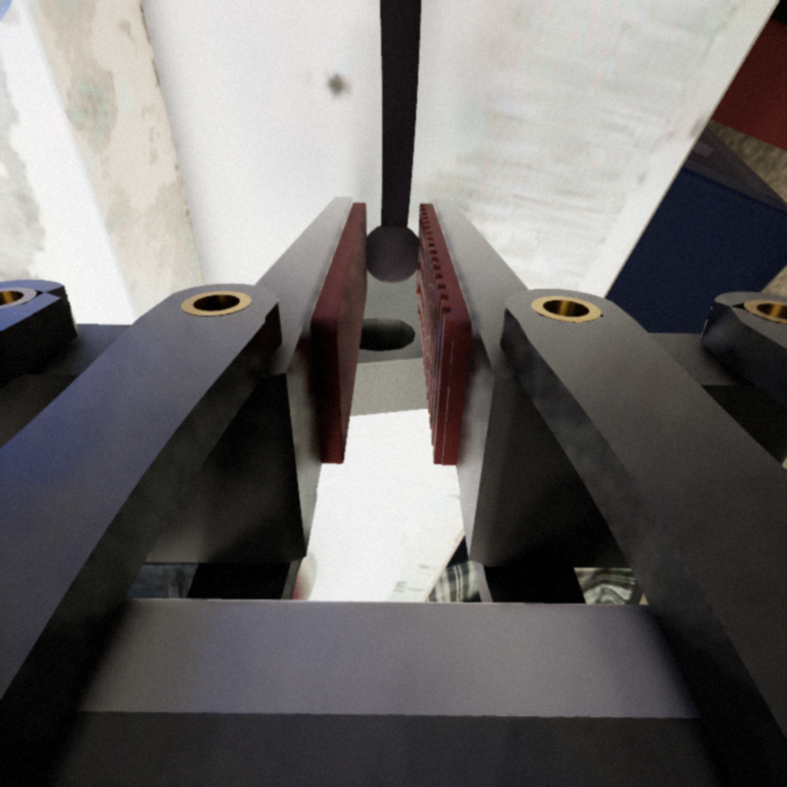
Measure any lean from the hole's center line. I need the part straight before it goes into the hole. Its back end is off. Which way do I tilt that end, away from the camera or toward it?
Toward the camera.
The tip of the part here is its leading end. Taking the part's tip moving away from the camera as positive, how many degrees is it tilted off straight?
-5°
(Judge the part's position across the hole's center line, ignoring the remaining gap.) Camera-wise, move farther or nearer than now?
Nearer
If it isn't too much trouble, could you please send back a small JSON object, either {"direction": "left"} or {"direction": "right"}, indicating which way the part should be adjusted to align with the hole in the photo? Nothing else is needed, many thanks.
{"direction": "left"}
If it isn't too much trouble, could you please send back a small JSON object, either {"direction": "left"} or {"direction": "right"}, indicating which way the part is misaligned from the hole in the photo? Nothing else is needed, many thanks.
{"direction": "right"}
